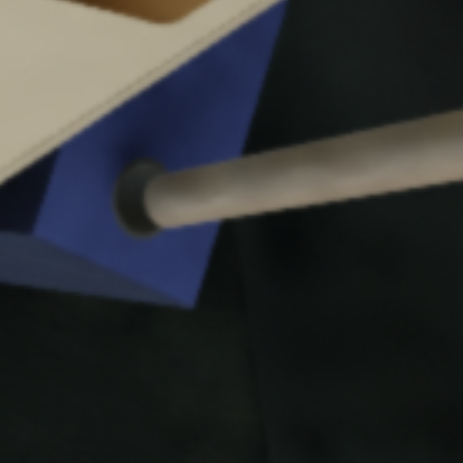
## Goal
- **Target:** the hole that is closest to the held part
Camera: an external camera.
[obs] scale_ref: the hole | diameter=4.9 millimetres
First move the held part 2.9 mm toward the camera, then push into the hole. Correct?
No. That move goes the wrong way. Tilt the held part's tail end 11° down in the image and 6° toward the camera, pivoting on its leading end. Move the held part 2.9 mm away from the camera. Then push it straight in.
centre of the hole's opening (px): [144, 198]
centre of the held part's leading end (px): [155, 203]
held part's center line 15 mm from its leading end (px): [328, 170]
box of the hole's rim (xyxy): [116, 163, 171, 233]
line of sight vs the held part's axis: 47°
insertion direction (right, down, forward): [-0.54, -0.02, 0.84]
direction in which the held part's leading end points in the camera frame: [-0.63, 0.17, 0.76]
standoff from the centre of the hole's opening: 4.7 mm
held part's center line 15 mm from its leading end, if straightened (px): [310, 215]
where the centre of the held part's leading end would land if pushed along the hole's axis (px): [111, 199]
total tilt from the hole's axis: 13°
